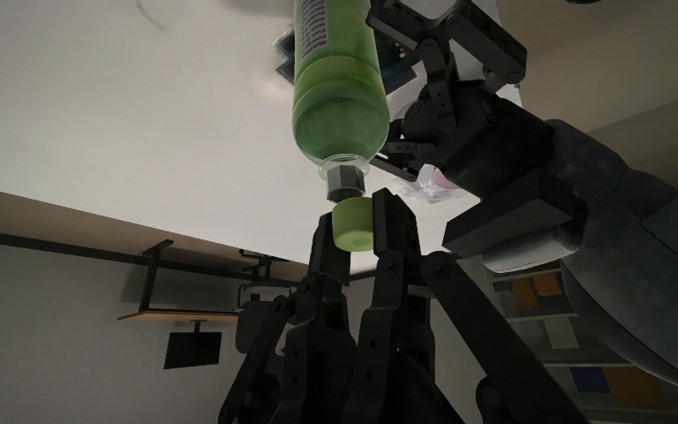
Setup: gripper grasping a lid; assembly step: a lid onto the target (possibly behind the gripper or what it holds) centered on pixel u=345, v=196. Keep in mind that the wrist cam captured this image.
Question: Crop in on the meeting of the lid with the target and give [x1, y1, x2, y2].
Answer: [310, 140, 450, 280]
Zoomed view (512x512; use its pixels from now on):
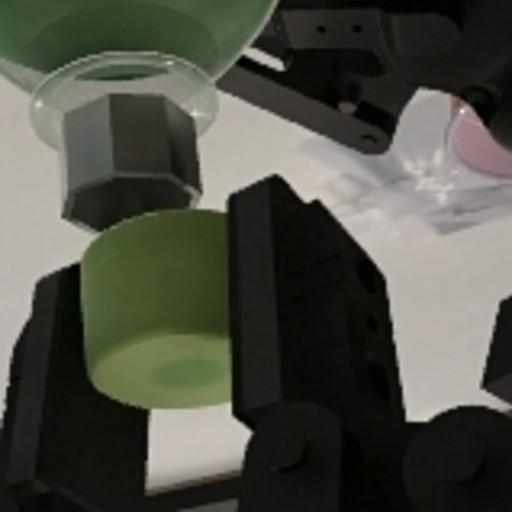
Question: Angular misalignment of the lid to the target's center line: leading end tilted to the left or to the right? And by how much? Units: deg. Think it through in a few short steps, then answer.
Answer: Leading end at (178, 262)
10 mm back along its center line: (184, 322)
If it were straight, that would be at (184, 325)
The difference has a component of 0.2 px to the left
At about 6.97 px/mm, that's 0.2 / 6.97 = 0.0 mm
Its rear end leans asin(0.0 / 10) = 0° that way
=> 0°
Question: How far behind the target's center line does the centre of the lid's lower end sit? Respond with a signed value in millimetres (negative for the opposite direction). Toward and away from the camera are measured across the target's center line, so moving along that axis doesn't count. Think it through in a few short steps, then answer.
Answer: Leading end at (178, 262), target at (131, 206)
Gap along the axis ≈ 16.3 mm
Pushed straight on, it lands at (169, 166)
Its miss has a component of 36.1 px toward the viewer
Scale that way ≈ 3.01 px/mm
Offset = 36.1 / 3.01 = 12.0 mm
=> -12.0
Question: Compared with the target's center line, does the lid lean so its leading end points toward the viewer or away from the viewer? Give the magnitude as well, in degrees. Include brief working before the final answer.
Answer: If it were straight, the lid would be seen about 65° from end-on
It's seen about 60° from end-on
Its rear end leans 65 - 60 = 5° toward the viewer, so its leading end points away from the viewer
=> Away, 5°
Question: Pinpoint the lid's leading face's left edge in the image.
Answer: (80, 270)
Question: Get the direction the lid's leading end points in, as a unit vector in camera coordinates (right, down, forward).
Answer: [-0.04, -0.86, 0.50]
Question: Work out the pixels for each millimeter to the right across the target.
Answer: 6.0
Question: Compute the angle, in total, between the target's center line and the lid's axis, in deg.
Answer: 5°
